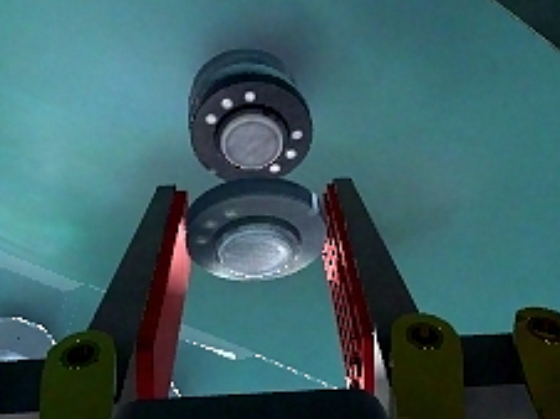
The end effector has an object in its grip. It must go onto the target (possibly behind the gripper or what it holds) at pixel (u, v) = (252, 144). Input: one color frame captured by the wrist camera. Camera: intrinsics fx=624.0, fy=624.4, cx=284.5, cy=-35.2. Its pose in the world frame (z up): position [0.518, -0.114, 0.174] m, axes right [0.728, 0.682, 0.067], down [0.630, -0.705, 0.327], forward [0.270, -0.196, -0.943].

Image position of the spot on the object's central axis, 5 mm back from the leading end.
(256, 239)
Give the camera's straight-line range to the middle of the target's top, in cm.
18.7 cm
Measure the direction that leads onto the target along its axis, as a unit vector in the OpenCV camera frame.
[-0.07, -0.33, 0.94]
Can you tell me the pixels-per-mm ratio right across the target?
3.5
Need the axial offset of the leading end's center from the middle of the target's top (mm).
23.3 mm
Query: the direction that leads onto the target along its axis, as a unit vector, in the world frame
[0.00, 0.00, -1.00]
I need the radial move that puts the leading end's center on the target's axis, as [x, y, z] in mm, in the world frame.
[-4.9, 4.7, 0.0]
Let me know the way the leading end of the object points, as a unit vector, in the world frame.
[-0.17, 0.17, -0.97]
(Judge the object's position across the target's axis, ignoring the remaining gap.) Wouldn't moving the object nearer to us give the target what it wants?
Yes
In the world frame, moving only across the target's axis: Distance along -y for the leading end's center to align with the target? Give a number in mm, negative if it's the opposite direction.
-4.7
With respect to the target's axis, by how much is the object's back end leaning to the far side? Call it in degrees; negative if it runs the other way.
+14
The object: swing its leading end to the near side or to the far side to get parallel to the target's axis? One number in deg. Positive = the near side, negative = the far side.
-14
